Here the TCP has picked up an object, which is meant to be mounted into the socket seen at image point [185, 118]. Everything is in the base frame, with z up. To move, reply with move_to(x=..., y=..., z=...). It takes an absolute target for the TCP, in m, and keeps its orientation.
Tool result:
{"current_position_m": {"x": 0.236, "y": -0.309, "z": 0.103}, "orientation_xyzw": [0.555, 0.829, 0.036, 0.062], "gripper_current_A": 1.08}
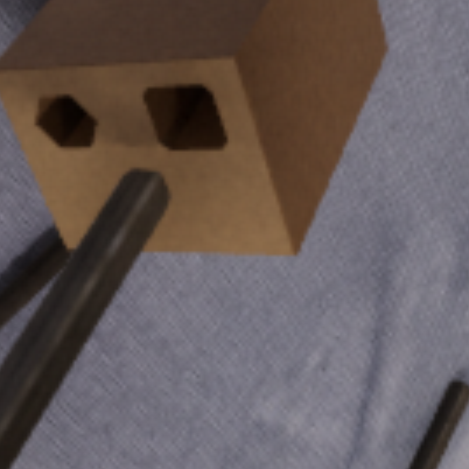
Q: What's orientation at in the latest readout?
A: [0.555, 0.829, 0.036, 0.062]
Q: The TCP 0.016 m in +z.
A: move_to(x=0.236, y=-0.309, z=0.119)
